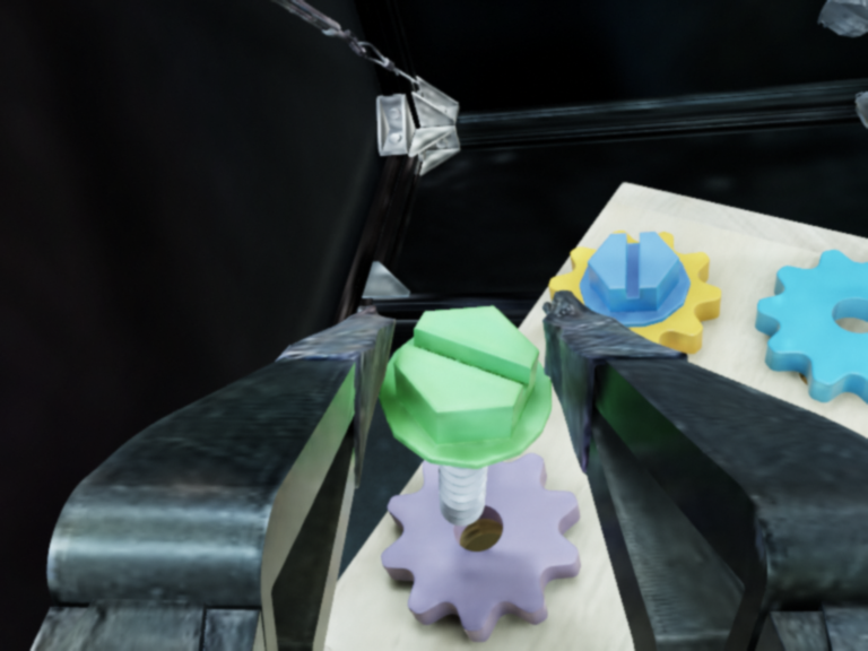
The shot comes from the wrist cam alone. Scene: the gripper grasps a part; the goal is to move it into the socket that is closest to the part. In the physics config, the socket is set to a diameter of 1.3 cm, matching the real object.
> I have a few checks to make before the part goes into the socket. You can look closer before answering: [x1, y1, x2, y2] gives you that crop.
[340, 380, 560, 600]
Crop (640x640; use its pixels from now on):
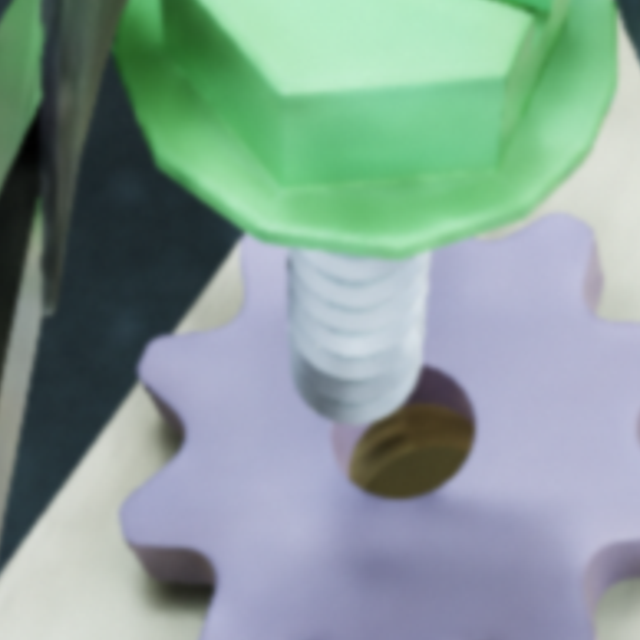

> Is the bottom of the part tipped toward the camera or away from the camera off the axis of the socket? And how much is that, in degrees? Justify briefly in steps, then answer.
Bottom at (354, 367)
50 mm back along its center line: (367, 24)
If it were straight, that would be at (210, 23)
The difference has a component of 49.8 px toward the camera
At about 11.73 px/mm, that's 49.8 / 11.73 = 4.2 mm
Its back end leans asin(4.2 / 50) = 5° that way, so its bottom points away from the camera
Answer: 5° away

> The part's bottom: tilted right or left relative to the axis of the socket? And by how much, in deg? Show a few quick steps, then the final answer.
Bottom at (354, 367)
50 mm back along its center line: (367, 24)
If it were straight, that would be at (210, 23)
The difference has a component of 143.5 px right
At about 14.89 px/mm, that's 143.5 / 14.89 = 9.6 mm
Its back end leans asin(9.6 / 50) = 11° that way, so its bottom points left
Answer: 11° left

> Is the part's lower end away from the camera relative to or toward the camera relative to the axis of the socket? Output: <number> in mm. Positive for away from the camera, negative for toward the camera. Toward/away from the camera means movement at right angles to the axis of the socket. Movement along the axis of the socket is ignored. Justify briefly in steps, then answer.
Bottom at (354, 367), socket at (402, 429)
Gap along the axis ≈ 19.9 mm
Pushed straight in, it lands at (397, 470)
Its miss has a component of 36.0 px toward the camera
Scale that way ≈ 10.1 px/mm
Offset = 36.0 / 10.1 = 3.6 mm
Answer: -3.6

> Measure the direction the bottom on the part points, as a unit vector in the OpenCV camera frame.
[0.01, 0.64, 0.77]

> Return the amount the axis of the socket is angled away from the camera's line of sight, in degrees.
28

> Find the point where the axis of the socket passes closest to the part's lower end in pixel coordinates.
(360, 324)
